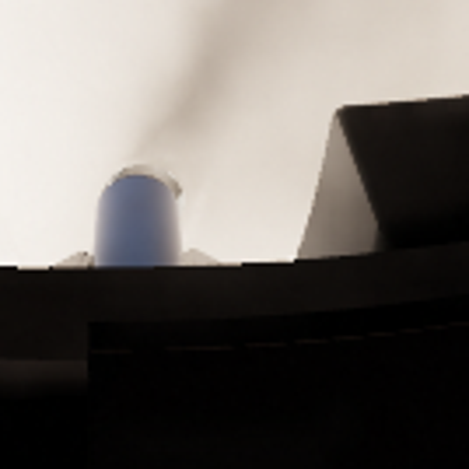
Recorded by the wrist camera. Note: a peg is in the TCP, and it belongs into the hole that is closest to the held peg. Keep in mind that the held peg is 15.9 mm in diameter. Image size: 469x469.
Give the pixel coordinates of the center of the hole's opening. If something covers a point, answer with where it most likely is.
[142, 202]
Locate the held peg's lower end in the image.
[137, 209]
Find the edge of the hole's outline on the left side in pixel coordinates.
[101, 196]
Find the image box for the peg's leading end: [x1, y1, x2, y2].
[96, 173, 178, 244]
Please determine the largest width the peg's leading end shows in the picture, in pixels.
83 px
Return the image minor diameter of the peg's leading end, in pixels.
71 px
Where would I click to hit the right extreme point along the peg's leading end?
[178, 213]
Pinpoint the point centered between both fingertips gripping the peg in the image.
[133, 270]
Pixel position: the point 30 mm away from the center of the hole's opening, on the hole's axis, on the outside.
[133, 262]
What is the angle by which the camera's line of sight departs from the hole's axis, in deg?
22 degrees
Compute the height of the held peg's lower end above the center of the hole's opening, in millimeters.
17 mm
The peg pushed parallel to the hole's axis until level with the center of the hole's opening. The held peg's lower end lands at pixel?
[142, 179]
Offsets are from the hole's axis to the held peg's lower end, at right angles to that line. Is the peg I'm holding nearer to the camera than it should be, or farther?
It's nearer than it should be.
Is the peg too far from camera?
No
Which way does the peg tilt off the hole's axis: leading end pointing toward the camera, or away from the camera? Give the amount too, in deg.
toward, 4 degrees
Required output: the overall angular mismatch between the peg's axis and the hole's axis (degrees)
5 degrees
